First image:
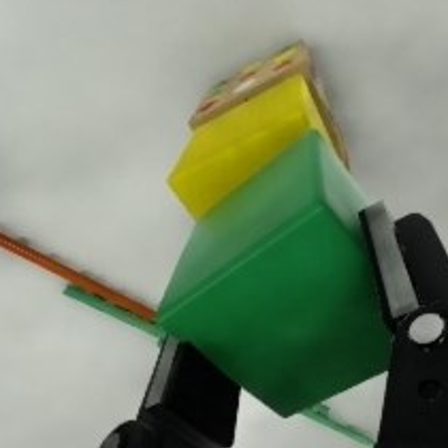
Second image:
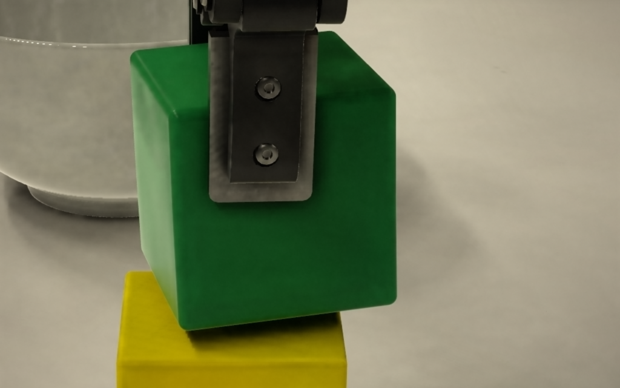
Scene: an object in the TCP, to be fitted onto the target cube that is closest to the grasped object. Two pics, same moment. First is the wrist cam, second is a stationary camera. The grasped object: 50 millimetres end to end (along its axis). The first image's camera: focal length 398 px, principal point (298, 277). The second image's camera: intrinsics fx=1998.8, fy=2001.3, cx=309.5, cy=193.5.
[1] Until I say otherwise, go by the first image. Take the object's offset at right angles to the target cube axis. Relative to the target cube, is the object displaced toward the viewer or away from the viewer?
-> Away from the viewer
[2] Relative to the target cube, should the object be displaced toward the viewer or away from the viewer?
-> Toward the viewer
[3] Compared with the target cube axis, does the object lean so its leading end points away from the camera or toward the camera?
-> away
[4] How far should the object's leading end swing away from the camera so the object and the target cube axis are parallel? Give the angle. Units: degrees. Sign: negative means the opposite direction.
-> -3
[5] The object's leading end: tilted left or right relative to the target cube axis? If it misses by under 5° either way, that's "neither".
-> neither
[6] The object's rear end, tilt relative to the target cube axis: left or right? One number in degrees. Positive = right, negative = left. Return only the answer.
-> -1
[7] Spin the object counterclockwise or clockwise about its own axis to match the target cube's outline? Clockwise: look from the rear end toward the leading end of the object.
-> clockwise
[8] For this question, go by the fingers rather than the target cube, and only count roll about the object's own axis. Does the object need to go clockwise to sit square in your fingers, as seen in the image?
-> Yes
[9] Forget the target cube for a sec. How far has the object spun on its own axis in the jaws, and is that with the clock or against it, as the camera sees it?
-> 7 degrees against the clock
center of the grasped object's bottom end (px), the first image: (299, 229)
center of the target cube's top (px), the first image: (268, 212)
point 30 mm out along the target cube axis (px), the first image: (263, 266)
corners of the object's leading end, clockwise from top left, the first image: (195, 218), (314, 124), (399, 240), (288, 307)
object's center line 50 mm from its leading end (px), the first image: (298, 335)
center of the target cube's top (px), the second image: (231, 312)
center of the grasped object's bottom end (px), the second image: (265, 279)
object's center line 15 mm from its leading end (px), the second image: (263, 218)
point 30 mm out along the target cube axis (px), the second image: (232, 187)
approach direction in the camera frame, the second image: [-0.02, 0.93, 0.36]
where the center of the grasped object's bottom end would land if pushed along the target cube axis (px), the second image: (265, 298)
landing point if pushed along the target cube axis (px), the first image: (299, 221)
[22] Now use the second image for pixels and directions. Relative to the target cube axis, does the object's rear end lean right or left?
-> left
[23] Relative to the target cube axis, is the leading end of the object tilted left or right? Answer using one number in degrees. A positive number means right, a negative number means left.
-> 3
